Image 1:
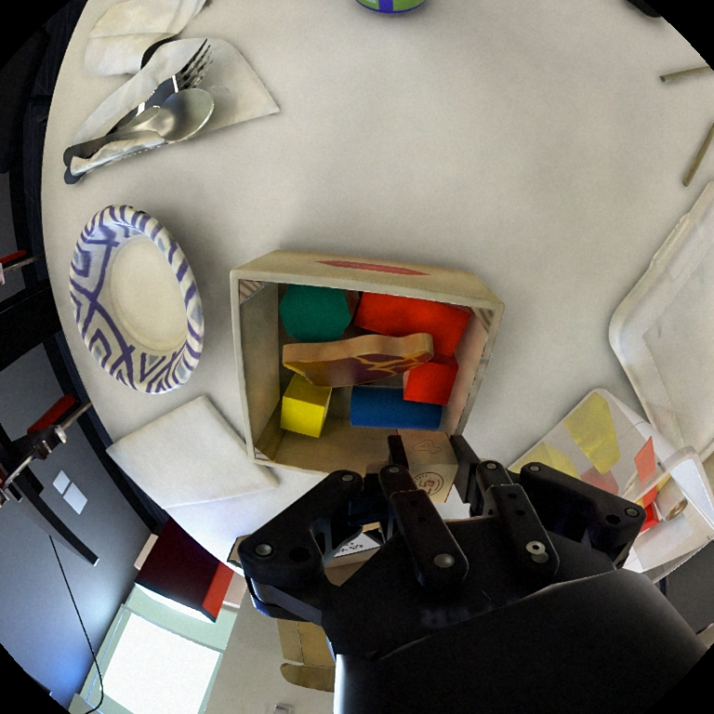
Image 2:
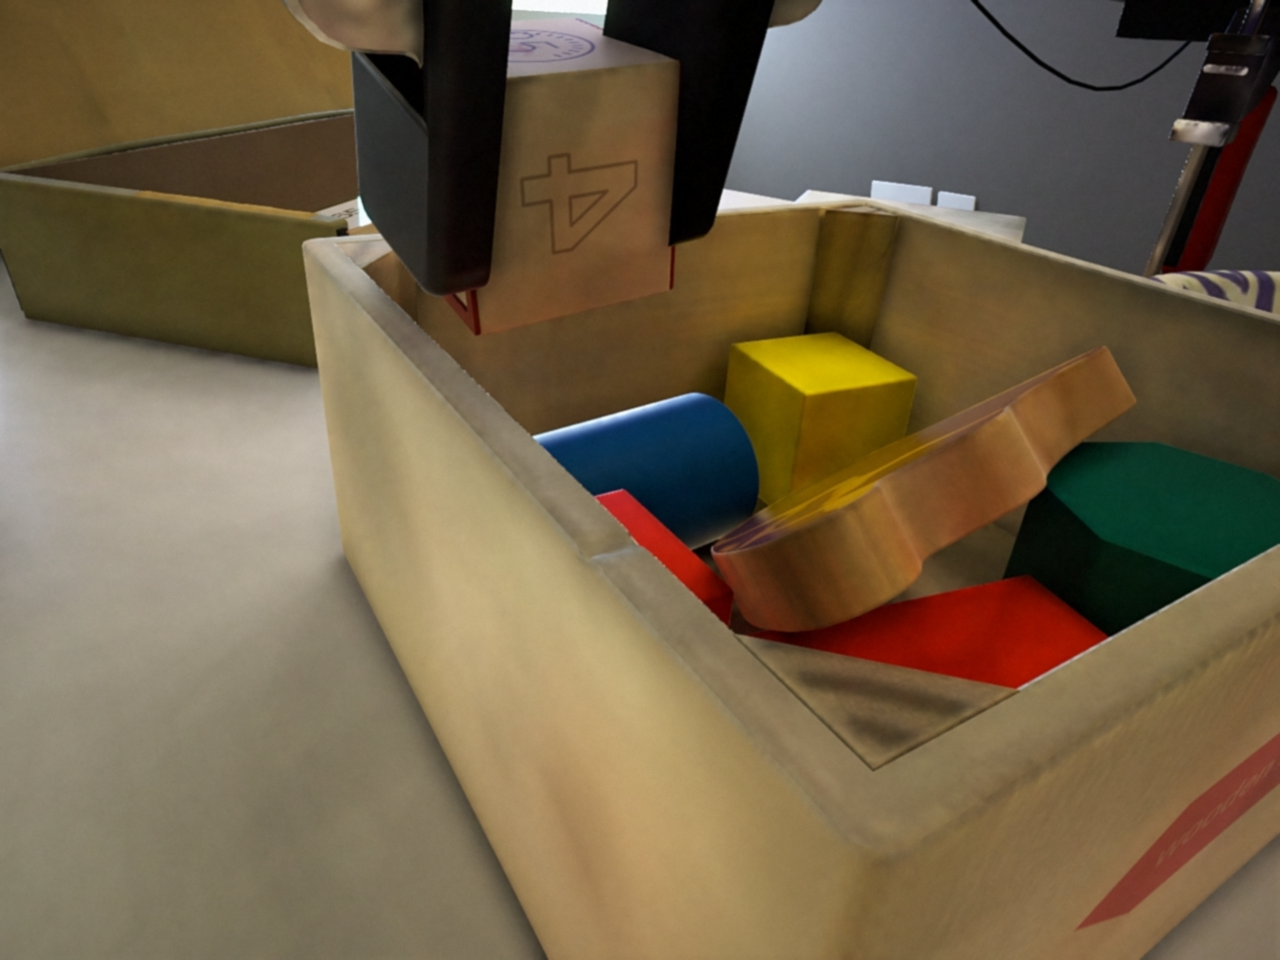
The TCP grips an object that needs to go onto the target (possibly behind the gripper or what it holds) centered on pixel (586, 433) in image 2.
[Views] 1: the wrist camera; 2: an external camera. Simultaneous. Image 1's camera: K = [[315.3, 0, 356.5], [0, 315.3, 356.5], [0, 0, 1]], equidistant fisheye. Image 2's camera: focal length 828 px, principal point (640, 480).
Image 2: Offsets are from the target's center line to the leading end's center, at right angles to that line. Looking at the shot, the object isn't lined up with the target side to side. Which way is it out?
Left

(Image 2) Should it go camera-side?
No.

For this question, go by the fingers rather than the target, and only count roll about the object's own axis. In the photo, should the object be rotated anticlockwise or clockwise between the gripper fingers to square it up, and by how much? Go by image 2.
It should be rotated 7° anticlockwise between the fingers.

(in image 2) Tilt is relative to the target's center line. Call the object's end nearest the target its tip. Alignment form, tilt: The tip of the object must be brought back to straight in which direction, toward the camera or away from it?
The tip must be brought back 9° toward the camera.

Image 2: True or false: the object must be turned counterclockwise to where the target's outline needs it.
True

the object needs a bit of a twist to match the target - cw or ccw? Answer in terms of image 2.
ccw

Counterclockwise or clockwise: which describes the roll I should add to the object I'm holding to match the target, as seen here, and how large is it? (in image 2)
Counterclockwise, 7°.

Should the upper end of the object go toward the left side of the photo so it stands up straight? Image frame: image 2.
No

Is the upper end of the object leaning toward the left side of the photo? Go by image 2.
Yes
